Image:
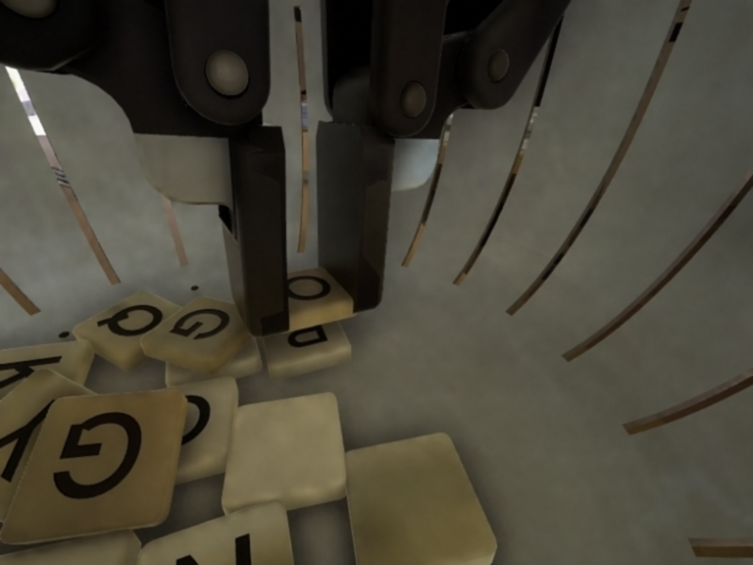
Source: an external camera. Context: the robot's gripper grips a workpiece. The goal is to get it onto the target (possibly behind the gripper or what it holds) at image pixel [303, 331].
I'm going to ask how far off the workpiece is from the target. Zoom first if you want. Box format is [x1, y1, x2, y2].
[220, 260, 390, 430]
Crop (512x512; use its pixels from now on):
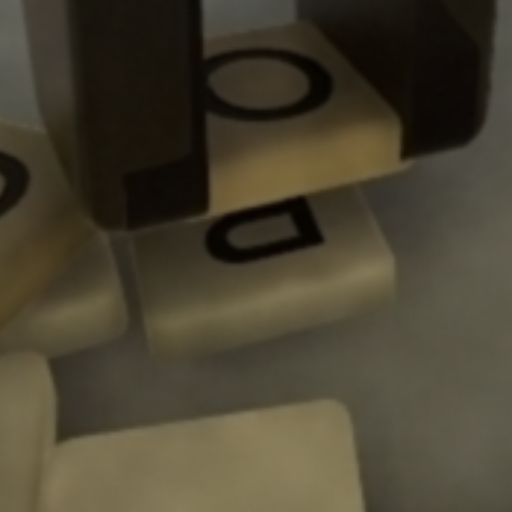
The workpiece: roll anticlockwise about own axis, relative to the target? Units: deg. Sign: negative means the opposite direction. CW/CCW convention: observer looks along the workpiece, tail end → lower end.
8
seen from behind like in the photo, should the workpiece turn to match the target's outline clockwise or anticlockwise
clockwise
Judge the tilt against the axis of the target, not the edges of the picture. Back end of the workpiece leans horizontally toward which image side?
Right
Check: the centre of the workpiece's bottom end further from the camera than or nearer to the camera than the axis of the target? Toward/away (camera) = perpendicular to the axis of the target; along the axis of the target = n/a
further
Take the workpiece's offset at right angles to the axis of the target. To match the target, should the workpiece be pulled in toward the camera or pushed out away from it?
Pulled in
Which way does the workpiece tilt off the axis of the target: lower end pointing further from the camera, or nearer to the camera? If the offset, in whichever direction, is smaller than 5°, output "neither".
neither
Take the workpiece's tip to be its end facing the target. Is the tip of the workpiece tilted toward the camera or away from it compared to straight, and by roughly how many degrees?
Toward the camera, 3°
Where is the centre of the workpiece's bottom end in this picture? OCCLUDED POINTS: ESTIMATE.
[257, 134]
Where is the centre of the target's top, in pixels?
[251, 215]
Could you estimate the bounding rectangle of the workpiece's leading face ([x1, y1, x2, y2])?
[103, 62, 420, 231]
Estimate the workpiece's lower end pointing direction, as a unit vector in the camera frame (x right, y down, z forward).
[-0.08, 0.88, 0.46]
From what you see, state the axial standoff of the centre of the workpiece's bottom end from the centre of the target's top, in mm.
6.9 mm
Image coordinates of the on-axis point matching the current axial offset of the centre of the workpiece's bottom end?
[243, 144]
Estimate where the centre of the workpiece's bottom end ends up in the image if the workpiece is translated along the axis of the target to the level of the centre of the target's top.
[264, 205]
